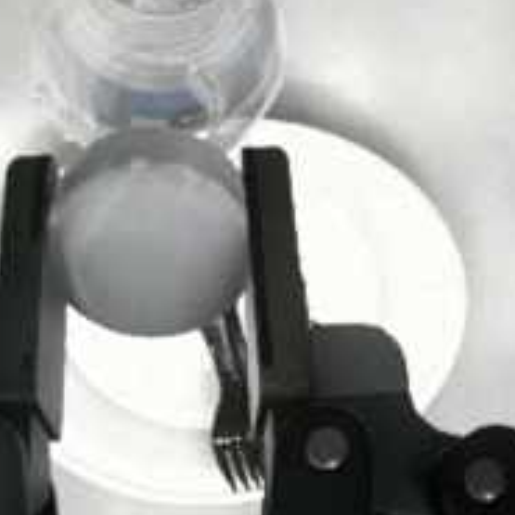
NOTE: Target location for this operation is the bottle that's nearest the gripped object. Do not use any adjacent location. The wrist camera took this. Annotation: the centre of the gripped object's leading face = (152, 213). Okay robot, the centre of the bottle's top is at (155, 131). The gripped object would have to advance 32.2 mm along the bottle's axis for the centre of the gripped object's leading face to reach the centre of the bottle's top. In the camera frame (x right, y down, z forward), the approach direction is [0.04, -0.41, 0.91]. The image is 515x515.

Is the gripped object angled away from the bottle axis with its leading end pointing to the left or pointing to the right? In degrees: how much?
Right, 1°
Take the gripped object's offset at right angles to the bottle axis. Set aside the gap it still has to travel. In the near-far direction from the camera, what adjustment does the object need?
Move it farther from the camera.
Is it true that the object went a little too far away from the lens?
No
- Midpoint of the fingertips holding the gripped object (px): (151, 186)
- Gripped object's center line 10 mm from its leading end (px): (150, 250)
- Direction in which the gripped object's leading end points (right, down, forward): [0.05, -0.42, 0.91]
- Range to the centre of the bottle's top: 15.9 cm
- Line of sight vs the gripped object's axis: 31°
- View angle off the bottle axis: 25°
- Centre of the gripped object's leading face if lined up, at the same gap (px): (152, 222)
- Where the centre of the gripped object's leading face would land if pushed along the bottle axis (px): (155, 123)
